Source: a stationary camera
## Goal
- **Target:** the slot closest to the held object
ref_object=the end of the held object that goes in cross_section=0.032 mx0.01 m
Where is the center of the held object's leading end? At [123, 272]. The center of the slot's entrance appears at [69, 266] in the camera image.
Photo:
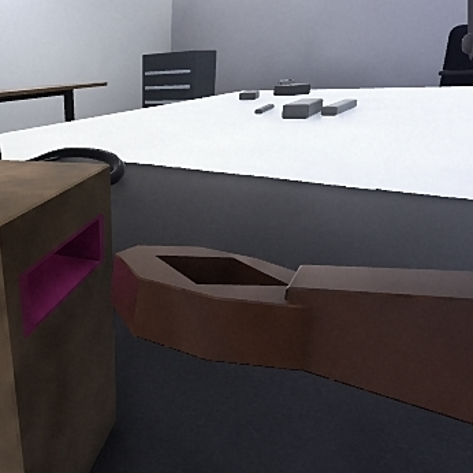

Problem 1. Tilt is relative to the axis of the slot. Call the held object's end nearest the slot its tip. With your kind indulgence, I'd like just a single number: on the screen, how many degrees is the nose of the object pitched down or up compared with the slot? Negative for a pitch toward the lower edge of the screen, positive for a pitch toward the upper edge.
+5°
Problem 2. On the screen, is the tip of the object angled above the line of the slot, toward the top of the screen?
Yes
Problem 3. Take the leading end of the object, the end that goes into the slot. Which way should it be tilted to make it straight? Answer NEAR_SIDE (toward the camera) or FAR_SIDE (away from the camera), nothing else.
NEAR_SIDE
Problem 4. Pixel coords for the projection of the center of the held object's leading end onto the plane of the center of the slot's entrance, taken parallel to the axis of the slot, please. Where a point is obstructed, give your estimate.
[71, 264]
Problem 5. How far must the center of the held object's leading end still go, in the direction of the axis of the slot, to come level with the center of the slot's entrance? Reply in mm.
12 mm
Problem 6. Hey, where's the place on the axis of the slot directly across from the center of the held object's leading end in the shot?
[122, 274]
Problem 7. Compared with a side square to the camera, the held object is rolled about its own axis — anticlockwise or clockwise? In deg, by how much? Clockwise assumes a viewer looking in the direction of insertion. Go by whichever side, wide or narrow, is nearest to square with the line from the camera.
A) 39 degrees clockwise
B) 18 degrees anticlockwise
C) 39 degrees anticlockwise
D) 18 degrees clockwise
B
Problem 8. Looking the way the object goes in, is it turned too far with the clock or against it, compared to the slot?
With it
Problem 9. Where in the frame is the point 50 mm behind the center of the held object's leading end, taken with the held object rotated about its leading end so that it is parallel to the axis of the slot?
[438, 322]
